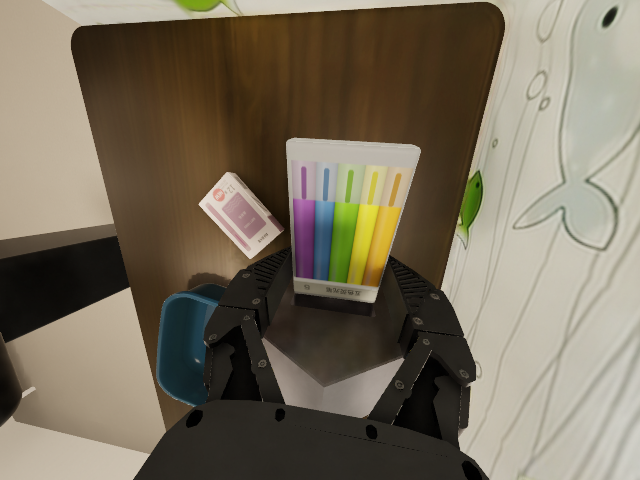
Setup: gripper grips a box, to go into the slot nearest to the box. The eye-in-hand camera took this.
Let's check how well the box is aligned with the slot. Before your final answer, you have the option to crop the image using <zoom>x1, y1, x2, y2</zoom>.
<zoom>170, 150, 470, 450</zoom>
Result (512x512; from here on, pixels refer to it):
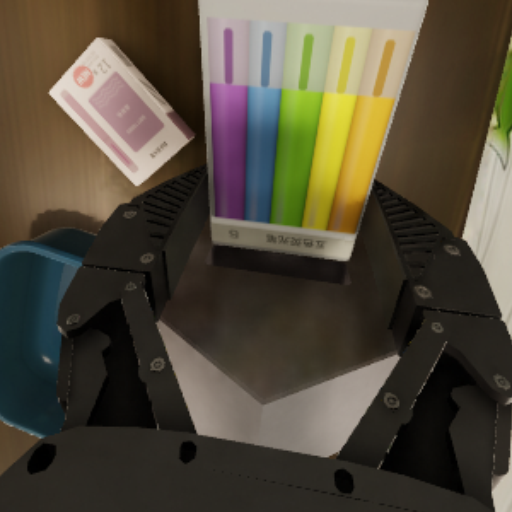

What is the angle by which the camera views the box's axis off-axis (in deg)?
41°

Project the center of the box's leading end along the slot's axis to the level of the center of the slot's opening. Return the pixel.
x=277, y=264

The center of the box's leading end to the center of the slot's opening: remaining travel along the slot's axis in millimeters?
14 mm

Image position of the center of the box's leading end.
x=279, y=243

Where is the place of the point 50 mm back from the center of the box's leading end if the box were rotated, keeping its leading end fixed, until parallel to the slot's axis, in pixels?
x=288, y=163

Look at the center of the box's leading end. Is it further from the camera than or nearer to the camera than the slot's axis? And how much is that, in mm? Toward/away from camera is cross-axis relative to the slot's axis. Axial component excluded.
Nearer, 1 mm

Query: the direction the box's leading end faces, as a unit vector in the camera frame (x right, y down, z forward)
[-0.04, 0.84, 0.55]

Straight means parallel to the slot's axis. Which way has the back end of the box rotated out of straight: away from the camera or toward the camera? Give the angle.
Toward the camera, 18°

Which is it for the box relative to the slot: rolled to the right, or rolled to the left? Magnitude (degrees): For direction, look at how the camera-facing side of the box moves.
Right, 1°

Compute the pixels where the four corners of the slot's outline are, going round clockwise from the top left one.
x=213, y=244, x=346, y=262, x=352, y=285, x=203, y=264

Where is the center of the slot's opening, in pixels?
x=277, y=263
